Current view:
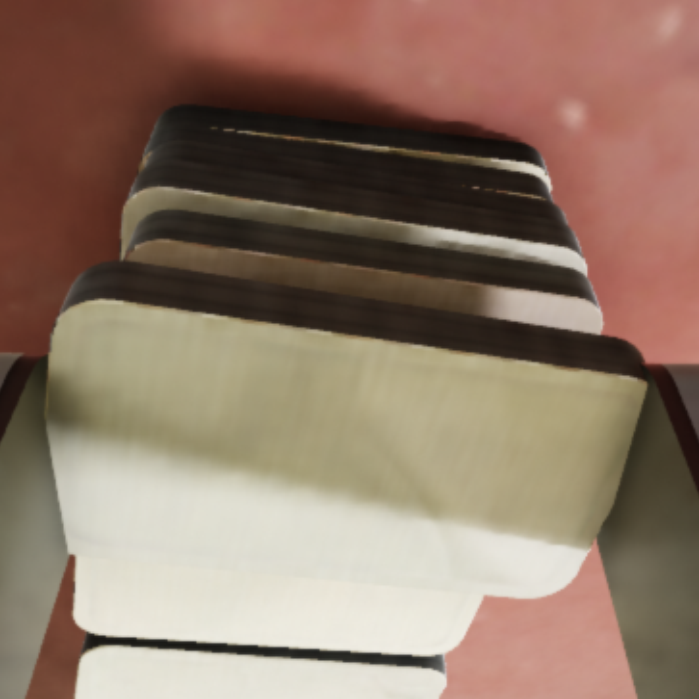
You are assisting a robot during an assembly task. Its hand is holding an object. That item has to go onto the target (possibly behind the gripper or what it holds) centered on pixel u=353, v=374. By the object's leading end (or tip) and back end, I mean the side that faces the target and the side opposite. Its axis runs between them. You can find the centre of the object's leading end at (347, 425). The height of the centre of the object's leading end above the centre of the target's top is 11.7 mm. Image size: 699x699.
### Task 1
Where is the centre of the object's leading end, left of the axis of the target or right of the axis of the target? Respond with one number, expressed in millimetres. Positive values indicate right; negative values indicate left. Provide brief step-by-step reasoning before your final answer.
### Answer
Leading end at (347, 425), target at (353, 374)
Gap along the axis ≈ 11.7 mm
Pushed straight on, it lands at (349, 327)
Its miss has a component of 4.6 px left
Scale that way ≈ 9.89 px/mm
Offset = 4.6 / 9.89 = 0.5 mm
=> -0.5
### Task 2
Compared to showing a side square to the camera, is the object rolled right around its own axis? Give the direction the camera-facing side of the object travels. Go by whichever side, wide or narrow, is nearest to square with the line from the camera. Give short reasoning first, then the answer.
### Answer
Across its leading end, its midline runs from (62, 388) to (601, 458)
Square to the camera, that would run from (65, 430) to (614, 421)
So it's rolled about 12° right
=> Yes
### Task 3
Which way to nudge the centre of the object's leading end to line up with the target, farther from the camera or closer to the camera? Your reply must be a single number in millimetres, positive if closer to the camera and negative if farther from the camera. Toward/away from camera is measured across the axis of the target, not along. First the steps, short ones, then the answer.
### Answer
Leading end at (347, 425), target at (353, 374)
Gap along the axis ≈ 11.7 mm
Pushed straight on, it lands at (349, 327)
Its miss has a component of 47.0 px closer to the camera
Scale that way ≈ 6.97 px/mm
Offset = 47.0 / 6.97 = 6.7 mm
=> -6.7
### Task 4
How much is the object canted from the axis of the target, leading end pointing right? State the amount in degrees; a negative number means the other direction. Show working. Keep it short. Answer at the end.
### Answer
Leading end at (347, 425)
10 mm back along its center line: (346, 528)
If it were straight, that would be at (345, 533)
The difference has a component of 0.6 px right
At about 13.08 px/mm, that's 0.6 / 13.08 = 0.0 mm
Its back end leans asin(0.0 / 10) = 0° that way
=> 0
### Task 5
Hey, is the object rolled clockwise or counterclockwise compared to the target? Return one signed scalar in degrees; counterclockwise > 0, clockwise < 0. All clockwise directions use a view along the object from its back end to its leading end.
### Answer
-1
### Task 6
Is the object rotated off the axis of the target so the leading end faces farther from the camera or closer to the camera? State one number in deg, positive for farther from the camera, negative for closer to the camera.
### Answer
4
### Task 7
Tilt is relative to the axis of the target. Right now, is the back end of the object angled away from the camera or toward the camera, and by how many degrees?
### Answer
Toward the camera, 4 degrees
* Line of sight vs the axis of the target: 48 degrees
